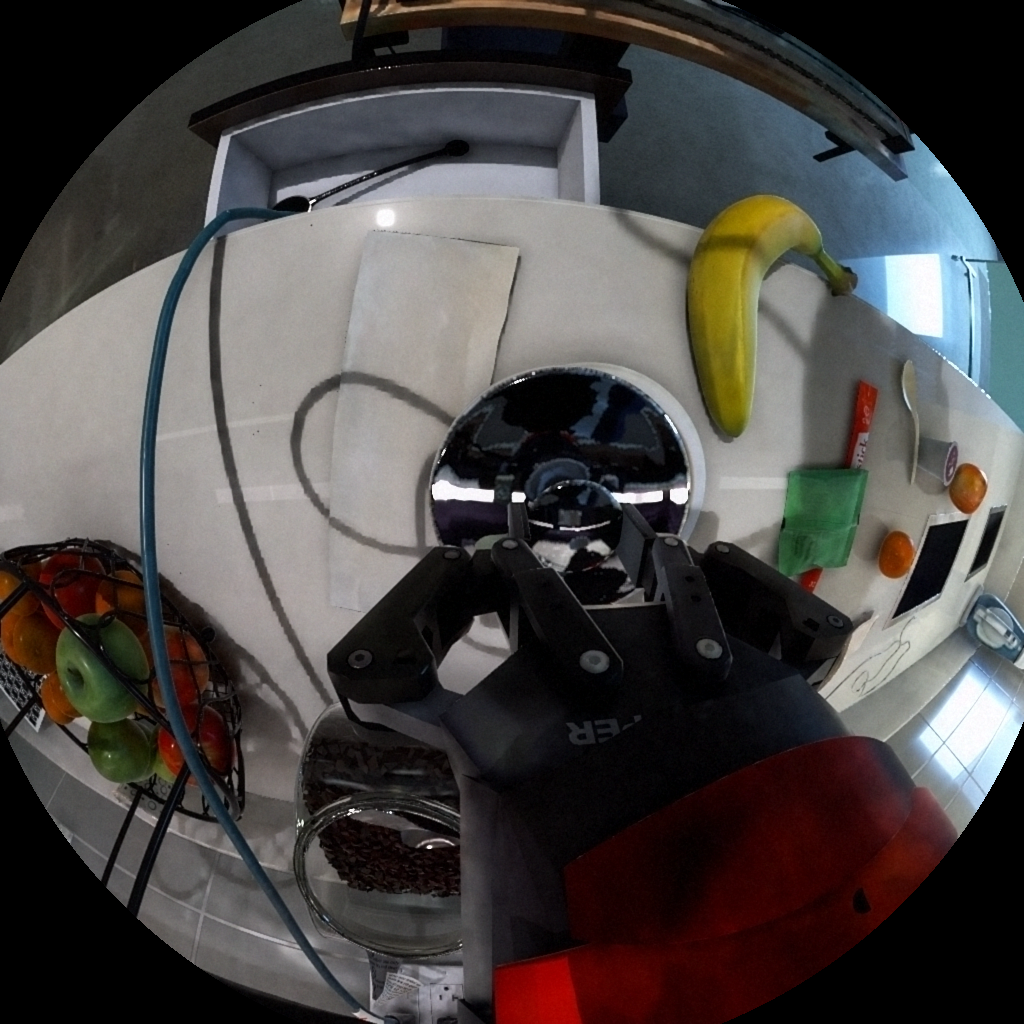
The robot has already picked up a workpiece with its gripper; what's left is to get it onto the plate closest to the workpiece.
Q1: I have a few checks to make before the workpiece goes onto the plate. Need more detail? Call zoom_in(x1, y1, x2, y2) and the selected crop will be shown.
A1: zoom_in(300, 210, 820, 730)
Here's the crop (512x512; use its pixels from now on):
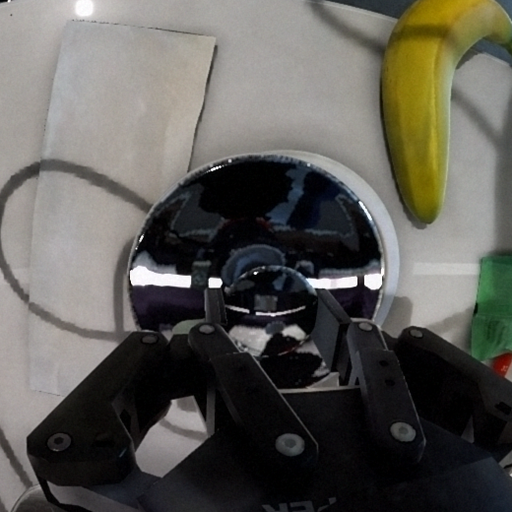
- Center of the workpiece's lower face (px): (256, 279)
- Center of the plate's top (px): (287, 289)
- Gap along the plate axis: 6 mm
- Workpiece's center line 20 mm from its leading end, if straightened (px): (266, 293)
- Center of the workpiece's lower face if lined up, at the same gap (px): (290, 293)
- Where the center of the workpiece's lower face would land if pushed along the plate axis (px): (254, 275)

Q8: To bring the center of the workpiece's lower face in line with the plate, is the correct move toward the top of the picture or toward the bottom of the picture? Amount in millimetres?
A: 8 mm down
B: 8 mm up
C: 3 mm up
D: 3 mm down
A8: A

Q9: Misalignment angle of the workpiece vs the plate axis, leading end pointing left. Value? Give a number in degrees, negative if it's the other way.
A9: -4.9

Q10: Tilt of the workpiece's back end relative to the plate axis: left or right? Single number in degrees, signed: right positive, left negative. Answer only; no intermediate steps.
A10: -4.9

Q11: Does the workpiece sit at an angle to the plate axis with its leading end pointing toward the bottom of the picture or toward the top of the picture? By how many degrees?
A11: 0.5 deg up

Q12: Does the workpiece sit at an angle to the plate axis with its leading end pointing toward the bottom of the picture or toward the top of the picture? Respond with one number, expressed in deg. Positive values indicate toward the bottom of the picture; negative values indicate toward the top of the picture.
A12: -0.5
